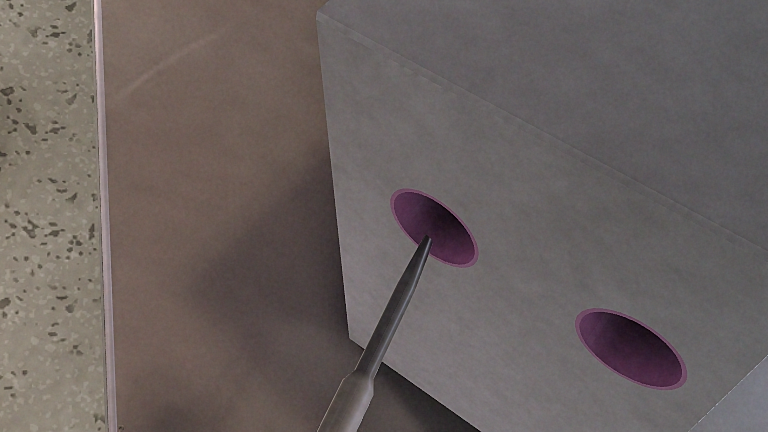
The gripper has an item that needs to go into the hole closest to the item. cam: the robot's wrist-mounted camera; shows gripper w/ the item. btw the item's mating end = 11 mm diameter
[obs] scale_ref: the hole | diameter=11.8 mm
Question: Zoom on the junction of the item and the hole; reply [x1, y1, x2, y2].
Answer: [250, 110, 560, 420]
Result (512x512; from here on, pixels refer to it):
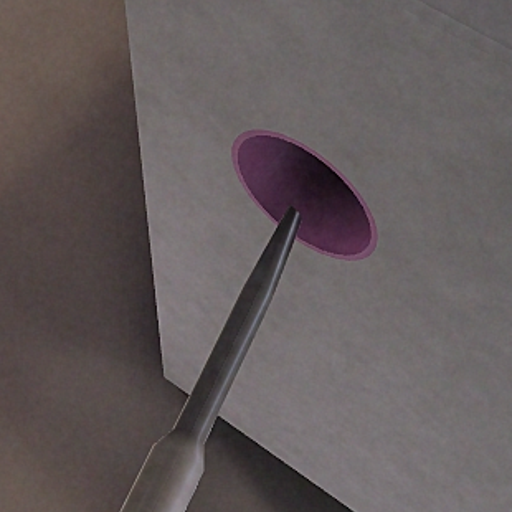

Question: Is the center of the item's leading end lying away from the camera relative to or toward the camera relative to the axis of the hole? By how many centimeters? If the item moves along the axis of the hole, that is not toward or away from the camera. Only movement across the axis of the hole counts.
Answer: toward, 0.16 cm

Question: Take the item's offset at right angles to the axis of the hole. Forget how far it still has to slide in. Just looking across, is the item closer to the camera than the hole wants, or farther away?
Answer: closer

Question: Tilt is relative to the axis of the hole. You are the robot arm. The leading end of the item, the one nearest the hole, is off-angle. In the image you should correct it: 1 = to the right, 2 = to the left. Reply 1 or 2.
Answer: 1

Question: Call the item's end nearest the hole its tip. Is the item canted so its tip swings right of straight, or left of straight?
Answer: Left
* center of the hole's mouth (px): (302, 196)
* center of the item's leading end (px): (295, 212)
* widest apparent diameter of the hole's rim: 163 px
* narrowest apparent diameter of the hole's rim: 75 px
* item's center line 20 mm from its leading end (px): (174, 464)
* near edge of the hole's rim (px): (328, 166)
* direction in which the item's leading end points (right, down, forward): [0.41, -0.78, 0.47]
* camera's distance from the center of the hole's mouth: 9.1 cm
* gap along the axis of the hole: 0.21 cm
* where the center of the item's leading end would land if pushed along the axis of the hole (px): (313, 192)
